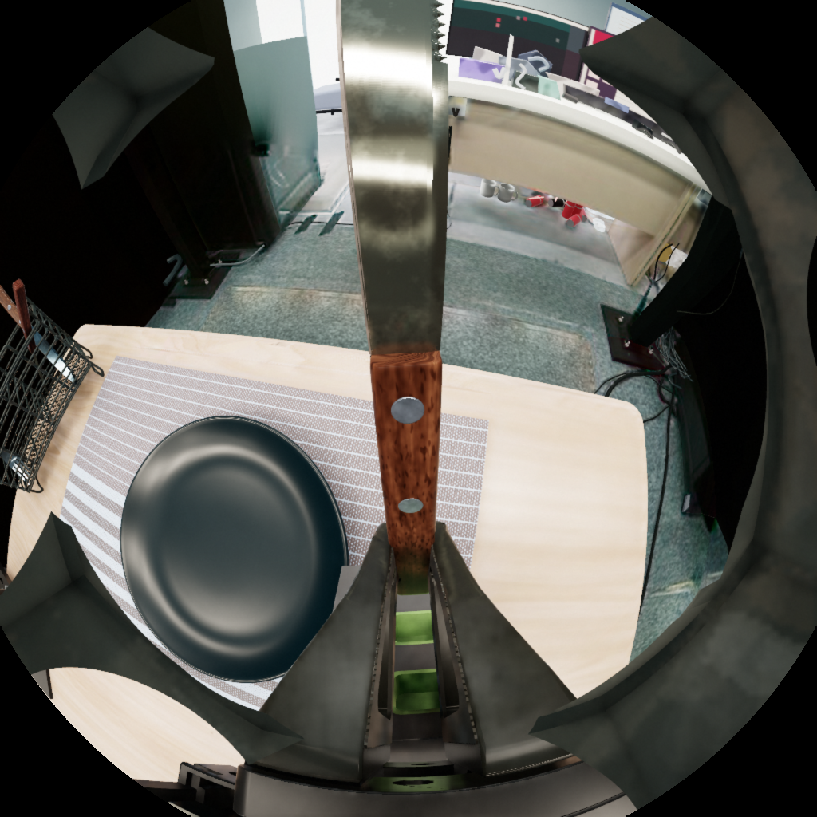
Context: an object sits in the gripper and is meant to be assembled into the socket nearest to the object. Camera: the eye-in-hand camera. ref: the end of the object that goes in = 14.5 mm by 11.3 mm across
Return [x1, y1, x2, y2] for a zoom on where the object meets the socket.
[280, 430, 530, 680]
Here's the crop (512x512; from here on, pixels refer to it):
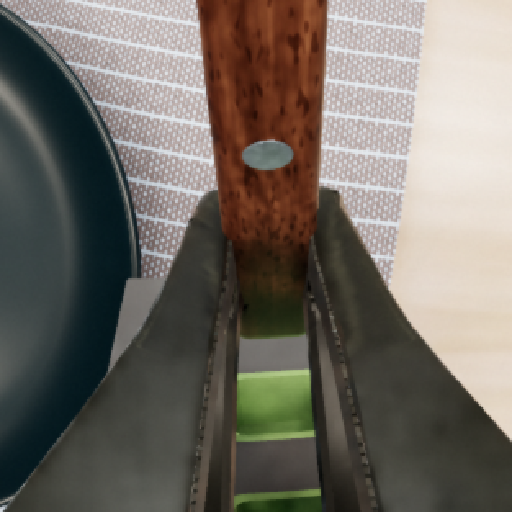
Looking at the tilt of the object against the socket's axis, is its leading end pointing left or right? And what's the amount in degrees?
0°
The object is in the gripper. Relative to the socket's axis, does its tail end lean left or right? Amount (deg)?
0°
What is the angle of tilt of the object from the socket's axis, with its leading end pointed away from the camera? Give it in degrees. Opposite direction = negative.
+27
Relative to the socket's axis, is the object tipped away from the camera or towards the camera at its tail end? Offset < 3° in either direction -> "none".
Towards
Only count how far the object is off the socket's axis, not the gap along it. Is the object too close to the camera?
No.
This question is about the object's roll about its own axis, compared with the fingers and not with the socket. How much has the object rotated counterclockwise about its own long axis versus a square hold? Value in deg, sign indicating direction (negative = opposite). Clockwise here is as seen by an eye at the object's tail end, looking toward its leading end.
+1
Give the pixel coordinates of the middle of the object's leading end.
(272, 316)
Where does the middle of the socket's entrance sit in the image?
(276, 404)
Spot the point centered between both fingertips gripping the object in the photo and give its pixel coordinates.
(269, 213)
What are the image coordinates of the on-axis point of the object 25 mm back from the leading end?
(270, 262)
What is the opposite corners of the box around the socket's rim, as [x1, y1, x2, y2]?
[228, 373, 329, 435]
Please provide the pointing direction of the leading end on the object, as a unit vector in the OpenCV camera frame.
[0.02, 0.80, 0.60]
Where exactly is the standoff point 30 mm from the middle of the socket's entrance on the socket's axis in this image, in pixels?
(272, 304)
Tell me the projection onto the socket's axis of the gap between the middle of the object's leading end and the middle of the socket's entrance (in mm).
25.3
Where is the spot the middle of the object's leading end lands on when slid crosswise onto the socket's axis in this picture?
(273, 322)
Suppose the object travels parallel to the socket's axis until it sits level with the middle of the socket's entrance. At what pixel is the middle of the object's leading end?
(275, 398)
